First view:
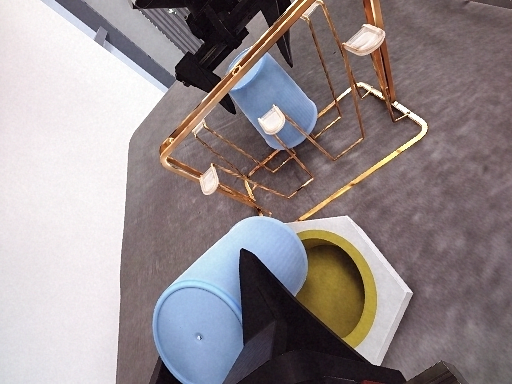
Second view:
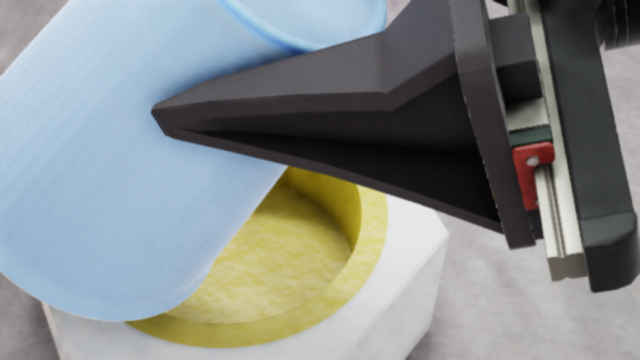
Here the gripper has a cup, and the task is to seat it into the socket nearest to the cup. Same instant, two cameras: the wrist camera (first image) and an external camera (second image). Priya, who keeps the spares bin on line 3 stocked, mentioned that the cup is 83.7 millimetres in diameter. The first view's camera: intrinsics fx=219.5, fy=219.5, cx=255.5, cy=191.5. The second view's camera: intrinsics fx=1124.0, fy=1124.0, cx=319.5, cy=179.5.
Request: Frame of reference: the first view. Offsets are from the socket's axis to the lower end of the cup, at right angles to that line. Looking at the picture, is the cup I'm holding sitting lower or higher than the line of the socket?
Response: higher
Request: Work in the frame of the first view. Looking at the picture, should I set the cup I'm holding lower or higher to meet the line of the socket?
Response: lower
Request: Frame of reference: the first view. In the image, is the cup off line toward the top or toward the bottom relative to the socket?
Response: Toward the top
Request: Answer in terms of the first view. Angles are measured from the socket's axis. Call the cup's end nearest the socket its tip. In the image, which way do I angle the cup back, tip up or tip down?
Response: Tip down
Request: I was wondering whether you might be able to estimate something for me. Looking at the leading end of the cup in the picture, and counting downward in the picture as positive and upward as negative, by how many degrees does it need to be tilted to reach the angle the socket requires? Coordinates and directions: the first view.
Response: +24.0°
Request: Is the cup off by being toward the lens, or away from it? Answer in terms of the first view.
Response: Away from the lens, 38.4 mm.
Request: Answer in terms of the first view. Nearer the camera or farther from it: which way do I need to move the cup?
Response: Nearer the camera.
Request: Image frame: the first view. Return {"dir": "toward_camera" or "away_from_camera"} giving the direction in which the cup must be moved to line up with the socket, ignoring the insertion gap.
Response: {"dir": "toward_camera"}
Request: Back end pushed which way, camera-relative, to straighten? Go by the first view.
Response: Away from the camera.
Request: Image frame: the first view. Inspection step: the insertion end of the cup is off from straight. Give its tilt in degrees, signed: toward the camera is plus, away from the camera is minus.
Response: -21.1°
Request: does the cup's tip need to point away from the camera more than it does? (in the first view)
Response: no
